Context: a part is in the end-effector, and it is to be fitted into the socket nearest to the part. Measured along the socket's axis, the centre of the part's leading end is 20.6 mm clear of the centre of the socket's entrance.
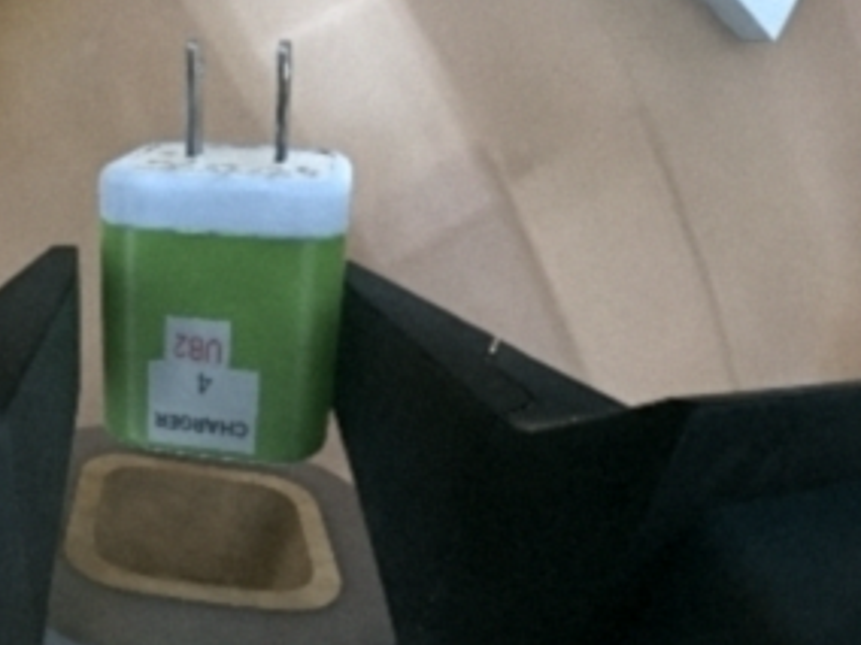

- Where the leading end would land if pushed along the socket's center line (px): (198, 524)
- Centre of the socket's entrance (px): (203, 523)
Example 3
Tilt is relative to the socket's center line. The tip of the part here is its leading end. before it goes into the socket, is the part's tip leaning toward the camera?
no
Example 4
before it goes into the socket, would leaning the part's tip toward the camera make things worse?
no
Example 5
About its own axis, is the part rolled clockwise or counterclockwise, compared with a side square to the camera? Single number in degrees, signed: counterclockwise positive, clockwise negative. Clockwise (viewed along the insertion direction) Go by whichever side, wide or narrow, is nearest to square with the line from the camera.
-9
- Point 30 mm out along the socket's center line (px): (240, 357)
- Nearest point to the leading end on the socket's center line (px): (228, 412)
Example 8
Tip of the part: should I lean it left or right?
Left.
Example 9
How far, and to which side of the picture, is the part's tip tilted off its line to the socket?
8° to the right
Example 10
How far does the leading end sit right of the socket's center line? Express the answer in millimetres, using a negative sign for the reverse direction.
-0.7
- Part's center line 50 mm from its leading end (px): (235, 82)
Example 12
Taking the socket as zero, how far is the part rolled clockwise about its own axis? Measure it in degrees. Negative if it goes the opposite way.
13
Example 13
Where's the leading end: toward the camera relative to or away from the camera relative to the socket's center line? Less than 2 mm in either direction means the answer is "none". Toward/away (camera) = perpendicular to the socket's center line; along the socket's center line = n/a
none
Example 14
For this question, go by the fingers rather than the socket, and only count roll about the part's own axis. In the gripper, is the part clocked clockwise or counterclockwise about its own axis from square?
Clockwise
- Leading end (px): (223, 412)
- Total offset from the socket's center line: 0.8 mm
